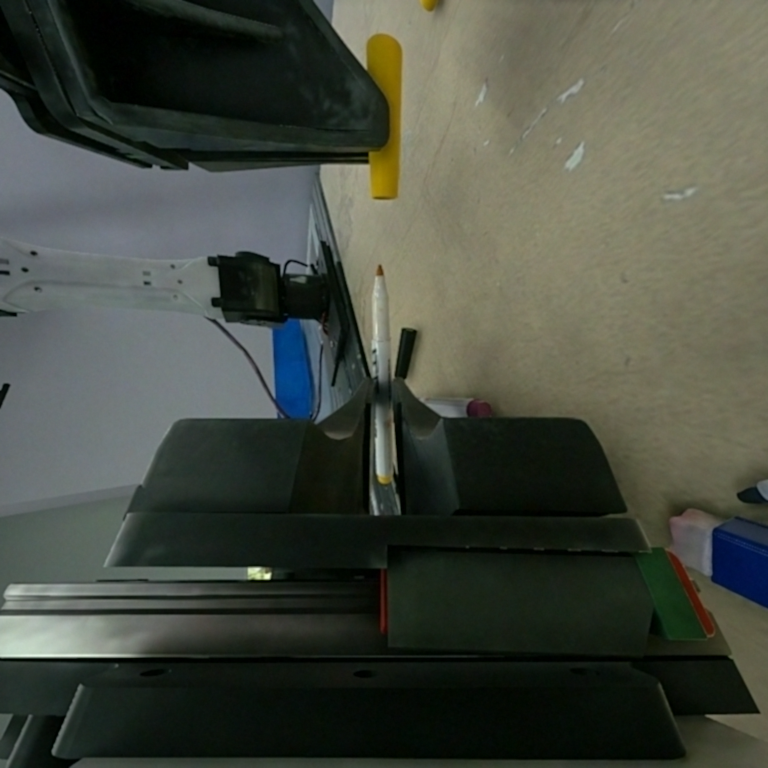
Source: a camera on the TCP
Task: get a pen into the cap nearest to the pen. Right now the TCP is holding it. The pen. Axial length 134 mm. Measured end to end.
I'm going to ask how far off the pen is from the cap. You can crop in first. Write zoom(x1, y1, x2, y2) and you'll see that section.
zoom(260, 180, 460, 380)
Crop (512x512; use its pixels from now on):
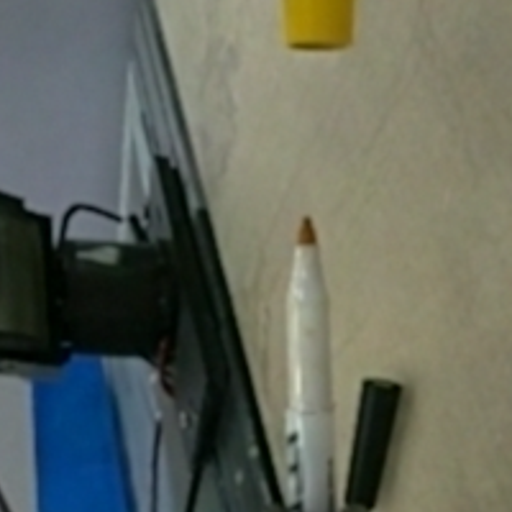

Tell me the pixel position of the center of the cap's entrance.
(318,46)

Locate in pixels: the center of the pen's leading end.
(306,215)

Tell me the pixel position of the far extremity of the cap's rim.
(318,50)

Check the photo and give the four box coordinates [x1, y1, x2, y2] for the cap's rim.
[288, 42, 349, 50]

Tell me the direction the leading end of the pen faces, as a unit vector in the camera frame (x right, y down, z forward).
[-0.02, -0.87, -0.50]

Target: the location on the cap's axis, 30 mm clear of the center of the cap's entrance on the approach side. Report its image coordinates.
(319,254)

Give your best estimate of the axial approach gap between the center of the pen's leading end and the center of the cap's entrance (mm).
23.9 mm

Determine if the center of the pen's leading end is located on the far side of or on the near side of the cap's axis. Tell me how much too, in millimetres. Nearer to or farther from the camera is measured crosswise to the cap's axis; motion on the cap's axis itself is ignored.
Can't tell exactly from this view: probably between 5.0 mm to the near side and 8.0 mm to the far side. I'd look again from closer, or from another side.

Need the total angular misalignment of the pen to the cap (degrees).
2.4°
